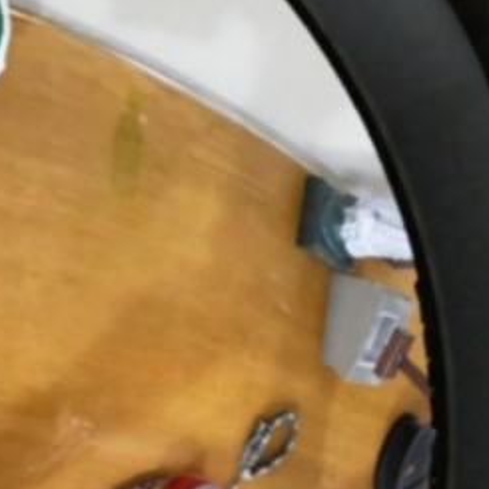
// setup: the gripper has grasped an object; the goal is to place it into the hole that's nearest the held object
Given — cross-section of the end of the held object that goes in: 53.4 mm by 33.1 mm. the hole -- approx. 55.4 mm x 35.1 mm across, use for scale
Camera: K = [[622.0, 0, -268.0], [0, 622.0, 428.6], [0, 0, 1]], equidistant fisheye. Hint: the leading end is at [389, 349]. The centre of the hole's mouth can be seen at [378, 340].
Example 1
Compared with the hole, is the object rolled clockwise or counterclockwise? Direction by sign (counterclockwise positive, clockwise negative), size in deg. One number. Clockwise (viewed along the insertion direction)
1

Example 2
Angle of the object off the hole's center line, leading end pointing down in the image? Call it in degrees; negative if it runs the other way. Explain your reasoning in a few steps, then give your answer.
Leading end at [389, 349]
50 mm back along its center line: [421, 381]
If it were straight, that would be at [420, 379]
The difference has a component of 1.8 px down in the image
At about 0.99 px/mm, that's 1.8 / 0.99 = 1.8 mm
Its back end leans asin(1.8 / 50) = 2° that way, so its leading end points up in the image
=> -2

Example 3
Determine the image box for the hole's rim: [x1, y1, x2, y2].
[360, 314, 396, 364]

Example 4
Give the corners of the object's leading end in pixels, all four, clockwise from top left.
[394, 326], [407, 328], [385, 372], [371, 371]

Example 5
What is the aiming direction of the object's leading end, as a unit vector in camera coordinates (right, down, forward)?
[-0.03, -0.66, 0.75]

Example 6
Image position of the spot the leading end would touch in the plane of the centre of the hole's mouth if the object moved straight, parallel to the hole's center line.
[374, 335]
